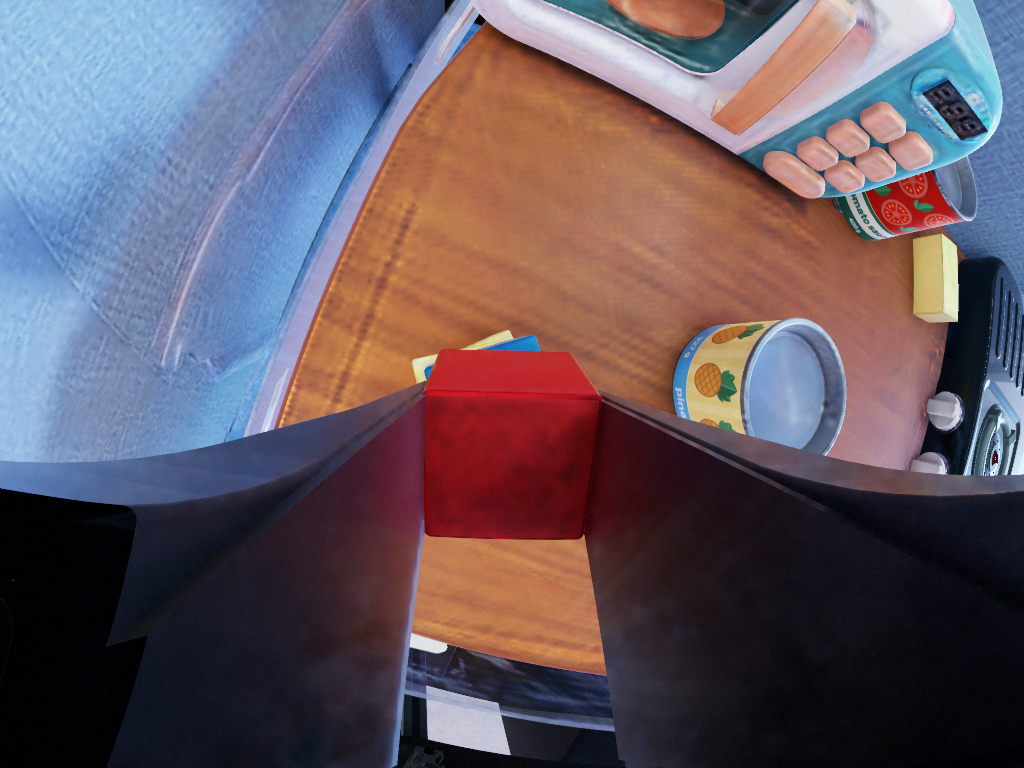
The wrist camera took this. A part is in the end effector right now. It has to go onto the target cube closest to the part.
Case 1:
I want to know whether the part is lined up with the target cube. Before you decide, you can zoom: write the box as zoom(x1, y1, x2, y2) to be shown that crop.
zoom(430, 280, 670, 520)
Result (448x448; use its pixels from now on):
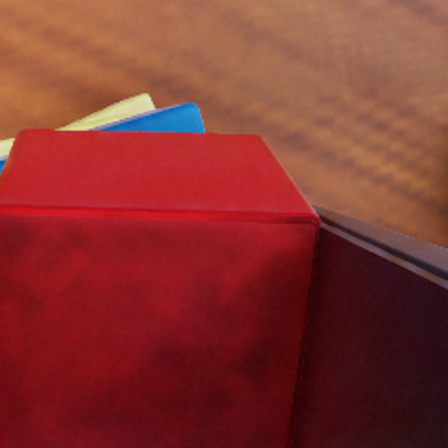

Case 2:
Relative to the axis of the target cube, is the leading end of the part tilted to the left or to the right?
right

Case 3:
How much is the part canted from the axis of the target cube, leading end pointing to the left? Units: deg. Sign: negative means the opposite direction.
-6

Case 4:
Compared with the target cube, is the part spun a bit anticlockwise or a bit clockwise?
clockwise

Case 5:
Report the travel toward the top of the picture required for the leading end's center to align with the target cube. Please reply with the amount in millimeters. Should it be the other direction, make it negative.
0.2

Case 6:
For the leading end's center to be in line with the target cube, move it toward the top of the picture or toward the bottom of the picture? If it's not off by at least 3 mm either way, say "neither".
neither

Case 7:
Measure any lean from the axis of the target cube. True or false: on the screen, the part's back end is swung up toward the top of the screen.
False

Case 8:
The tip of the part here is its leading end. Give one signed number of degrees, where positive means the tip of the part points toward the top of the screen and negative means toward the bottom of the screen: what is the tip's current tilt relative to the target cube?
15
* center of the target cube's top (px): [125, 238]
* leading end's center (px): [135, 245]
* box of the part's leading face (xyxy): [15, 124, 267, 350]
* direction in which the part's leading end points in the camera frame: [-0.06, -0.32, 0.95]

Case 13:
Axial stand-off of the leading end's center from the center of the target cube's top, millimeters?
Hard to tell from nearly end-on: about 0 to 11 mm. A side view would help.
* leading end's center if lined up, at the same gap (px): [132, 244]
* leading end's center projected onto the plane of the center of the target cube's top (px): [127, 239]
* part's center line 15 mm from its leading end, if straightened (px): [156, 263]
